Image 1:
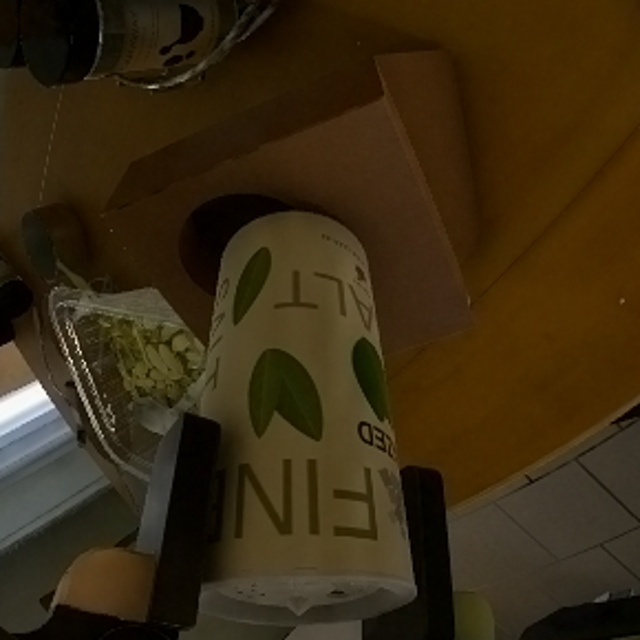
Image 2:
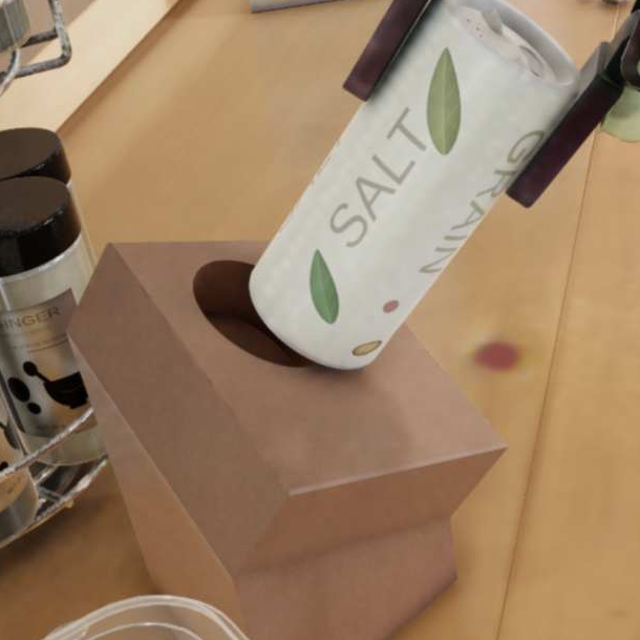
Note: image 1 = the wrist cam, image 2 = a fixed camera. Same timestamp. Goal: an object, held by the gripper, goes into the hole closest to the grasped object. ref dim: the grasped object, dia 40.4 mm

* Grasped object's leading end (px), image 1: [294, 266]
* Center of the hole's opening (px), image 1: [249, 255]
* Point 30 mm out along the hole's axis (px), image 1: [236, 332]
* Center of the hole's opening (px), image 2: [263, 312]
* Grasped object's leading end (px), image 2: [311, 318]
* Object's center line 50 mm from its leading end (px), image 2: [413, 175]
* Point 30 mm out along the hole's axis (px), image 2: [315, 225]
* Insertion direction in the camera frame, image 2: [-0.47, 0.66, 0.59]
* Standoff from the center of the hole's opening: 3.2 mm
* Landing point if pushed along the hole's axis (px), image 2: [306, 326]
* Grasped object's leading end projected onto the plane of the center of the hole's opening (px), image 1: [294, 259]
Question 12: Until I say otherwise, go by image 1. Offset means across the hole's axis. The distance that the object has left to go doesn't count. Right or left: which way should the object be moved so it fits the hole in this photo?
left
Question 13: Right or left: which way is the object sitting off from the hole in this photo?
right
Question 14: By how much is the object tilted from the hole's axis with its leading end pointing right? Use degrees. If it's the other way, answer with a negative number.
-3
